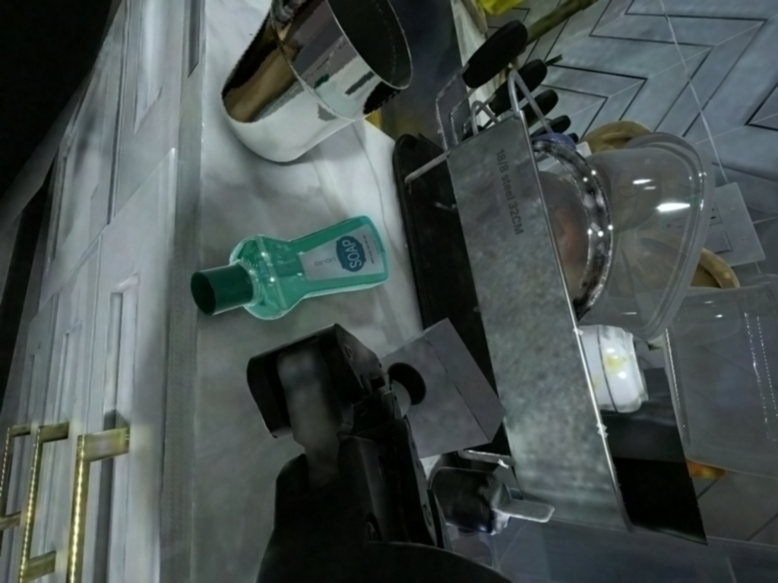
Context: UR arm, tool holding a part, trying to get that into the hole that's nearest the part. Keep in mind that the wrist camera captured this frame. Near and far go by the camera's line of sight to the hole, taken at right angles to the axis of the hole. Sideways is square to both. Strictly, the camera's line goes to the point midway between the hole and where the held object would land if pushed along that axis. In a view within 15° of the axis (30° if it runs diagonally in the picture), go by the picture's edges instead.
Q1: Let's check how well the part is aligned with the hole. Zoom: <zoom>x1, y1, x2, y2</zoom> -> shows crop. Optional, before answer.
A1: <zoom>340, 340, 440, 440</zoom>
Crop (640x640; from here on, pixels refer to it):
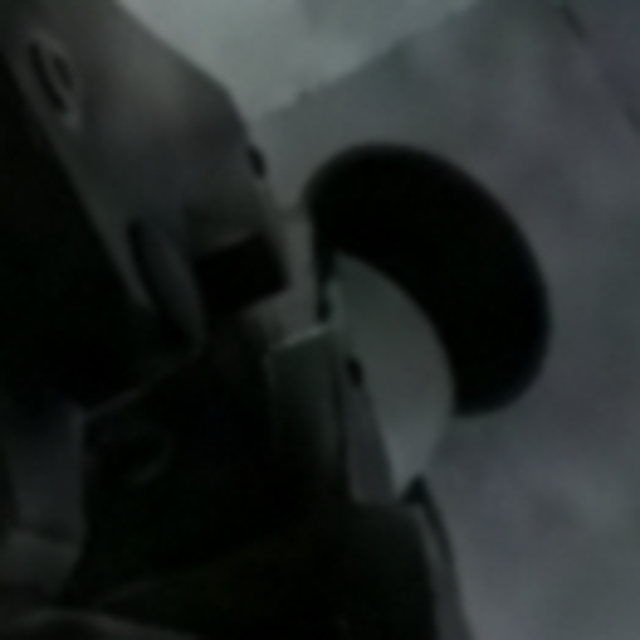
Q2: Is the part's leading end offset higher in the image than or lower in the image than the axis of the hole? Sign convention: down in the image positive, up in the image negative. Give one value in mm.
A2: 0.4
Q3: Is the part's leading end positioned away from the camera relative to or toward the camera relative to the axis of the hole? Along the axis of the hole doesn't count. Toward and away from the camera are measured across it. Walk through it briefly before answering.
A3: Leading end at (338, 359), hole at (417, 280)
Gap along the axis ≈ 3.3 mm
Pushed straight in, it lands at (358, 341)
Its miss has a component of 84.3 px away from the camera
Scale that way ≈ 8.0 px/mm
Offset = 84.3 / 8.0 = 10.5 mm
Answer: away
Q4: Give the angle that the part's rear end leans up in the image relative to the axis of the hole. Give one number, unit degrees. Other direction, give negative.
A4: -6
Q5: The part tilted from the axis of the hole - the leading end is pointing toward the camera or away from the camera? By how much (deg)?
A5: 2° away
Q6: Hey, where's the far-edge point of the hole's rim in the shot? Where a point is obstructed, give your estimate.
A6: (346, 345)
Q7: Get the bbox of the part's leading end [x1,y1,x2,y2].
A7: [229, 246, 454, 469]
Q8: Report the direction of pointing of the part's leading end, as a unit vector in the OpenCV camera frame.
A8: [0.46, -0.29, 0.84]
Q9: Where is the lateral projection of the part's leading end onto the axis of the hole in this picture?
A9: (397, 298)
